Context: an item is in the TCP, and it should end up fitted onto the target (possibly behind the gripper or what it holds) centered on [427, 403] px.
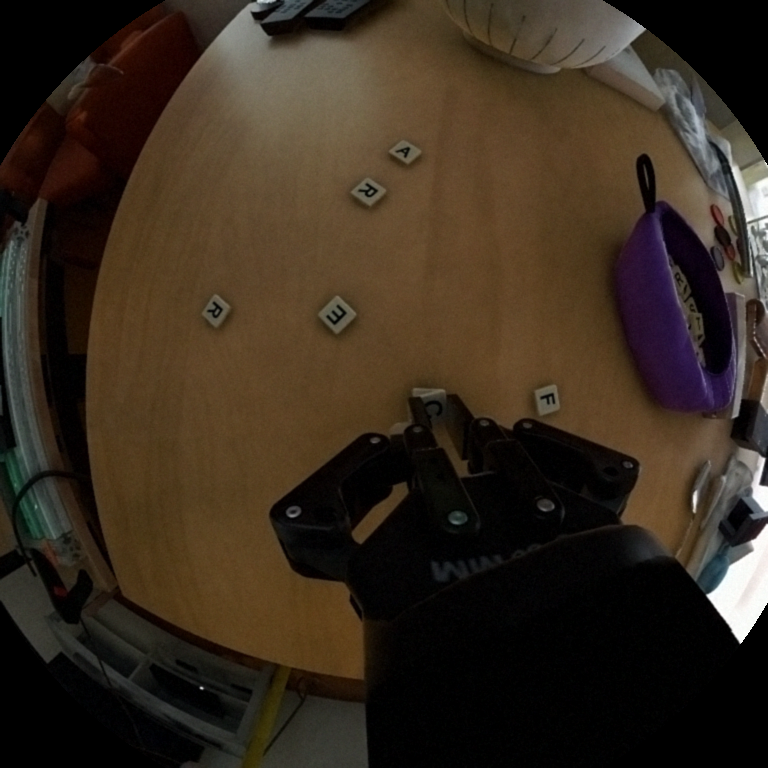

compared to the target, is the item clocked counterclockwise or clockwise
counterclockwise
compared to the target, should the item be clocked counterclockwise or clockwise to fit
clockwise
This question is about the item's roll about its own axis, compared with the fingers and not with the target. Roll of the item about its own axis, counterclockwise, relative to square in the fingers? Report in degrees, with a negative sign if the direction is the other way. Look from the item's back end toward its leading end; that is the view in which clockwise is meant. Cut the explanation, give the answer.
+10.7
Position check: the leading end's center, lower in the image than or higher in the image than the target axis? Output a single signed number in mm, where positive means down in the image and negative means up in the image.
-0.1
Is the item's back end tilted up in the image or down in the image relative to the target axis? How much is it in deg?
Can't tell exactly from this view: probably between 3.0° up and 33.0° down. A closer look or another angle would help.
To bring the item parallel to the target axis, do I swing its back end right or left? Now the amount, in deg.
Hard to tell from this view: probably between 8.0° left and 28.0° right. I'd look again from closer, or from another side.
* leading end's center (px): x=431, y=407
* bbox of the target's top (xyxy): [411, 388, 442, 419]
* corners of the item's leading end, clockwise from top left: x=411, y=396, x=443, y=388, x=449, y=418, x=418, y=426
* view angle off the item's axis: 22.0°
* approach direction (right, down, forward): [0.02, -0.06, 1.00]
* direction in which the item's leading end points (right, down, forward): [-0.04, -0.25, 0.97]
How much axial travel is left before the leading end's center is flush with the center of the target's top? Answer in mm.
Unclear from nearly end-on: roughly 4 to 24 mm. A side view would help.
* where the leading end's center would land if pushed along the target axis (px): x=427, y=403
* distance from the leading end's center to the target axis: 0.3 mm
